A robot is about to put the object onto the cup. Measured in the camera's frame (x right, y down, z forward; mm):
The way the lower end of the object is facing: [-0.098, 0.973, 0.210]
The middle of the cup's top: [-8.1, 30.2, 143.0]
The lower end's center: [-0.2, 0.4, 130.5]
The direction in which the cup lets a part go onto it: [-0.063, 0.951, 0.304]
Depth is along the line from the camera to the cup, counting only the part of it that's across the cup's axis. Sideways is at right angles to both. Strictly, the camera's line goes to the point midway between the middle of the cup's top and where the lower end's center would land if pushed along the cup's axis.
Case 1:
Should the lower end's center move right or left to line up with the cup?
left
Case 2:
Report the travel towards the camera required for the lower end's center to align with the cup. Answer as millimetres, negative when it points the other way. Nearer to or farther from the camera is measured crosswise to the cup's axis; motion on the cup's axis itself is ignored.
-2.9
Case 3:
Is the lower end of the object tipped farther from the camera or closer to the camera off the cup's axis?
closer
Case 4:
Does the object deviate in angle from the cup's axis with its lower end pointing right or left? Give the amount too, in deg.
left, 2.0°
